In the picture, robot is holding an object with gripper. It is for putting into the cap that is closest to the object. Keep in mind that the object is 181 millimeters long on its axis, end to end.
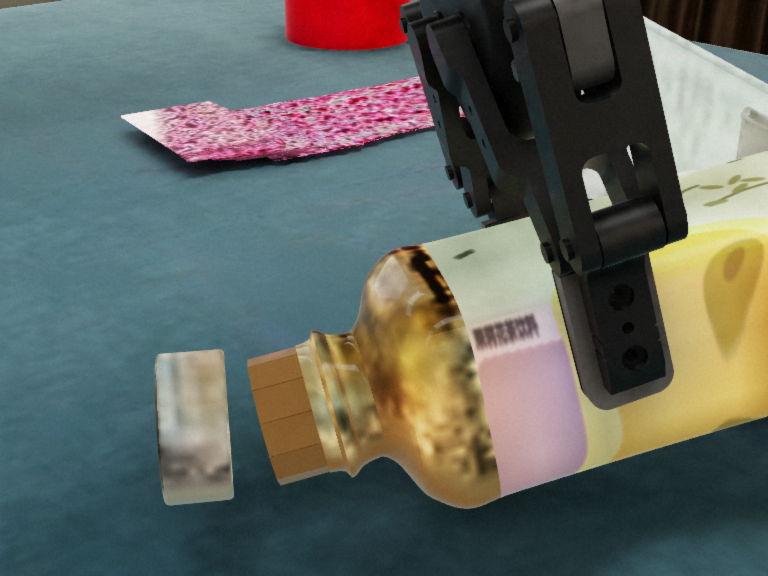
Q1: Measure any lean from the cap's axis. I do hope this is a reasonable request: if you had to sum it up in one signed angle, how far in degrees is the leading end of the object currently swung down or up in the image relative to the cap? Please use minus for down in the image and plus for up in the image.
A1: -11°
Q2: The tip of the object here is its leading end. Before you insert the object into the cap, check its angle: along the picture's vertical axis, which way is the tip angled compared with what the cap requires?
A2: Down
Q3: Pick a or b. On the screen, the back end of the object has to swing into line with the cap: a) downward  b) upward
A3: a
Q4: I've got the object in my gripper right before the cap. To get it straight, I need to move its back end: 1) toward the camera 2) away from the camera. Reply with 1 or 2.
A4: 2
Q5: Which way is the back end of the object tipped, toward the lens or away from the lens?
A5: Toward the lens
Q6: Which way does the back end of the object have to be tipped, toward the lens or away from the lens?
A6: Away from the lens
